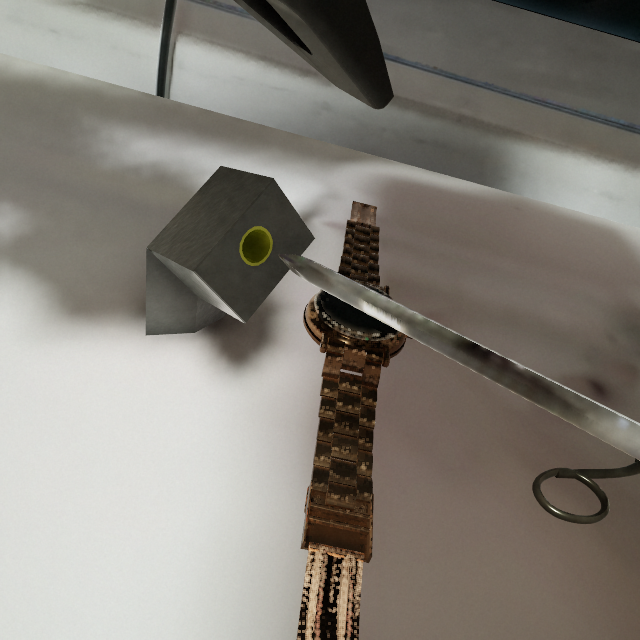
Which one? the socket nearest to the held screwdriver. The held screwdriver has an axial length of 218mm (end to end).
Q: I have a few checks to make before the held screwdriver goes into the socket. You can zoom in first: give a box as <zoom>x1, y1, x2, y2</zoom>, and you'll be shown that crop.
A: <zoom>210, 170, 350, 310</zoom>
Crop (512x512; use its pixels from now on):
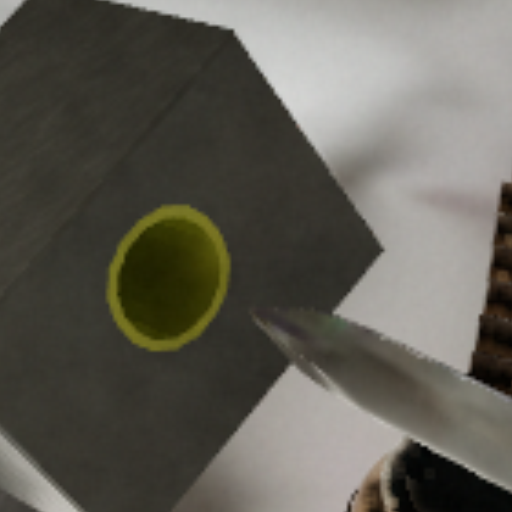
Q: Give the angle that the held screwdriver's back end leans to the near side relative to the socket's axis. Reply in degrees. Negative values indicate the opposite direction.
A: -3
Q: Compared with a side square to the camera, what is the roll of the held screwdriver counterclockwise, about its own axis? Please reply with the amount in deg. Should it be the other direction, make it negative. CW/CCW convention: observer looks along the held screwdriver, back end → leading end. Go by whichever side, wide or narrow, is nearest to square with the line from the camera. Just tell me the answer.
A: -26
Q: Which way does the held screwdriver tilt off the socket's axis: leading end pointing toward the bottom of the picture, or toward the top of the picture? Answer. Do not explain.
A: Up
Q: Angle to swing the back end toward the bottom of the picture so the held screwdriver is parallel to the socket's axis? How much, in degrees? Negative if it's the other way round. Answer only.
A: -4
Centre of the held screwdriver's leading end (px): (253, 311)
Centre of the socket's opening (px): (169, 279)
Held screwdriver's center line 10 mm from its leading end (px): (341, 356)
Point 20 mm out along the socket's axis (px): (334, 343)
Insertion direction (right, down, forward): [-0.66, -0.32, 0.68]
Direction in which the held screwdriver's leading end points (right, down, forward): [-0.67, -0.40, 0.62]
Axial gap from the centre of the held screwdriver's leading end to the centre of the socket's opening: 10.6 mm
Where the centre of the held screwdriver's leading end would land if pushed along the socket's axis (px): (170, 278)
